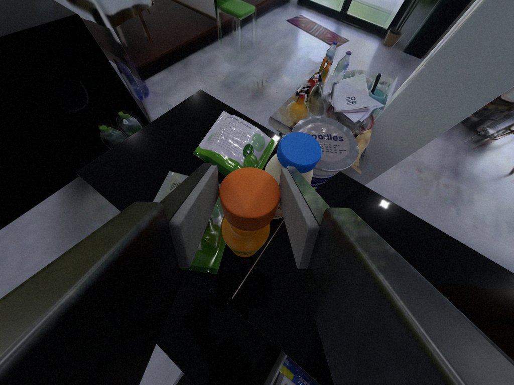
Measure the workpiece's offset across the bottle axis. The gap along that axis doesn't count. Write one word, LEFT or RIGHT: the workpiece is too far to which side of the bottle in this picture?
RIGHT

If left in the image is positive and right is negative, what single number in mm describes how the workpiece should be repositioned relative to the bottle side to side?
+1.6 mm

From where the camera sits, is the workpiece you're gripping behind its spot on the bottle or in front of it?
In front

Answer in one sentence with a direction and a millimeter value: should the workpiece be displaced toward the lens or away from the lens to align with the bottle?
It should be displaced 1.9 mm away from the lens.

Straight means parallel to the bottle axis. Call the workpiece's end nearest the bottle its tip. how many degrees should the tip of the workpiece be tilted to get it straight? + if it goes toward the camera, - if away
-8°

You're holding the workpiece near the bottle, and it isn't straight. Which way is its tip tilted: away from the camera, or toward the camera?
toward

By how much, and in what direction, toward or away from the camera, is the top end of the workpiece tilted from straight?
8° away from the camera
